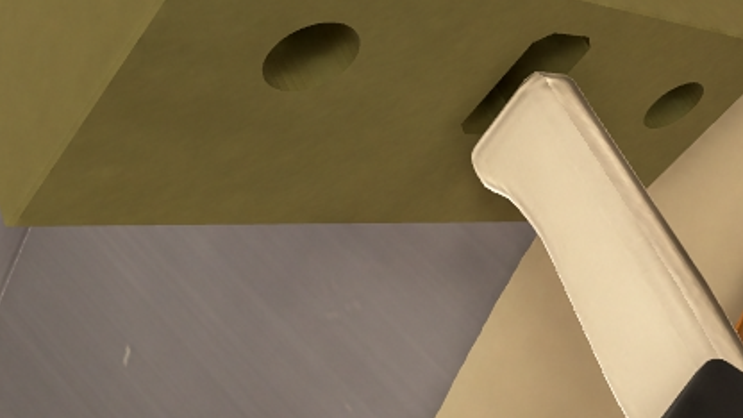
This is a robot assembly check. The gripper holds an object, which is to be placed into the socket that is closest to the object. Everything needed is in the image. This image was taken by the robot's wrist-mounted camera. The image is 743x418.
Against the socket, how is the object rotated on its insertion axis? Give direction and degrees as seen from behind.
Anticlockwise 3°

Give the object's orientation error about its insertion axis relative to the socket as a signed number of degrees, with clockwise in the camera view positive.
-3°

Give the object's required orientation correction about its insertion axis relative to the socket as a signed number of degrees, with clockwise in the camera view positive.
3°

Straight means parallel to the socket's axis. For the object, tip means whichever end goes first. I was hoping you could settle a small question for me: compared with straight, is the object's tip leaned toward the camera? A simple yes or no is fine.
No

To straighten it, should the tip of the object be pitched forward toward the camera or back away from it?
The tip should be pitched forward toward the camera.

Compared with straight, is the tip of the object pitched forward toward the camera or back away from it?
The tip is pitched back away from the camera.

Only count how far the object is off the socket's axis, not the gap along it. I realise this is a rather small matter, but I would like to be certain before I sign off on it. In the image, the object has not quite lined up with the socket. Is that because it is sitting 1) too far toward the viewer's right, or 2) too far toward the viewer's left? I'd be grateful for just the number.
2

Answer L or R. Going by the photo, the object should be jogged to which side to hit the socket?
R

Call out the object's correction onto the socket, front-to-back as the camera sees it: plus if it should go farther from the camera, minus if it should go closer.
-1.8 mm

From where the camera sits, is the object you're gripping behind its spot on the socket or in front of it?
Behind
